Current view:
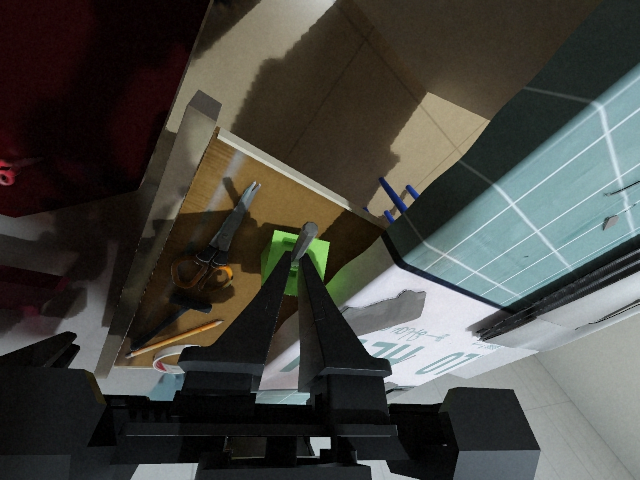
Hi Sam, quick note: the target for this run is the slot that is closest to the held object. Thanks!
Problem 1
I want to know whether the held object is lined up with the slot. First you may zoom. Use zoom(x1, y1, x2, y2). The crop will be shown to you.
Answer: zoom(230, 210, 330, 310)
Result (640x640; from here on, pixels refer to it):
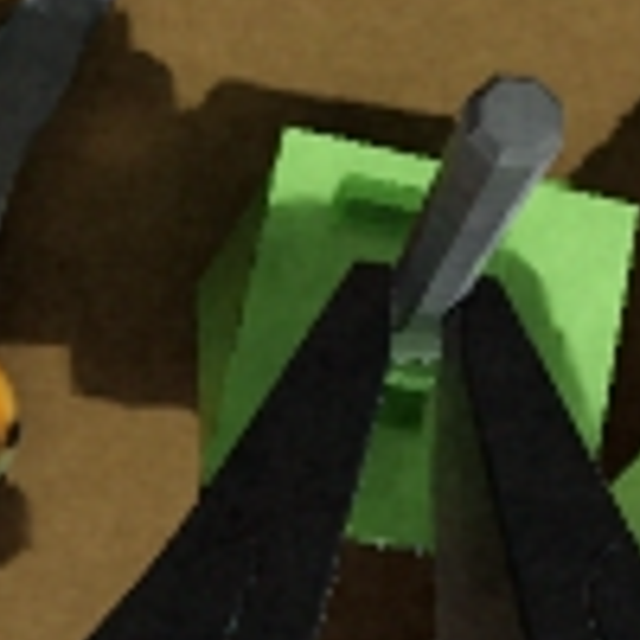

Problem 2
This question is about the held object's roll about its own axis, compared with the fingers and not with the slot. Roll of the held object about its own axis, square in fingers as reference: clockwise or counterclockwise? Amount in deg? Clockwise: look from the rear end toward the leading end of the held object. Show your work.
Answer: Across its leading end, its midline runs from (322, 361) to (449, 365)
Square in the fingers, that would run from (322, 354) to (448, 371)
So it's rolled about 6° counterclockwise
Answer: 6° counterclockwise

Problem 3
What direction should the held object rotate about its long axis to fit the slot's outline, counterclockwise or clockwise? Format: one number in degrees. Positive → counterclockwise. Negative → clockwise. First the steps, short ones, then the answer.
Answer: Across its leading end, its midline runs from (322, 361) to (449, 365)
Matched to the slot, that would run from (323, 350) to (448, 375)
So it's rolled about 10° counterclockwise
Answer: -10

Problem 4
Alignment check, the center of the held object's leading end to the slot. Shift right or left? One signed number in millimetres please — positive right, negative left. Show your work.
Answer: Leading end at (386, 363), slot at (364, 394)
Gap along the axis ≈ 34.8 mm
Pushed straight in, it lands at (365, 391)
Its miss has a component of 0.8 px right
Scale that way ≈ 7.04 px/mm
Offset = 0.8 / 7.04 = 0.1 mm
Answer: -0.1

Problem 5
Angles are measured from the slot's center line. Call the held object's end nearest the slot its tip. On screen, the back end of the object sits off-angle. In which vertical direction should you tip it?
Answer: Down

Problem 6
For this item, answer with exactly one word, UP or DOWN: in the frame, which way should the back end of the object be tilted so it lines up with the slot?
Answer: DOWN

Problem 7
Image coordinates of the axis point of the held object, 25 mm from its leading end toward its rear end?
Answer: (410, 319)

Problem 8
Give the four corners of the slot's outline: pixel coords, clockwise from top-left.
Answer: (299, 353), (440, 382), (429, 435), (287, 407)

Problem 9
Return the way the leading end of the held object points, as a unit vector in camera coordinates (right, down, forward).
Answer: [-0.22, 0.29, 0.93]

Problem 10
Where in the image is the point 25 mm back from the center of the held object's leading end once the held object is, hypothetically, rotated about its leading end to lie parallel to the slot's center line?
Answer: (406, 336)

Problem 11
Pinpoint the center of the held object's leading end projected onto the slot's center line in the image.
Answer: (385, 367)
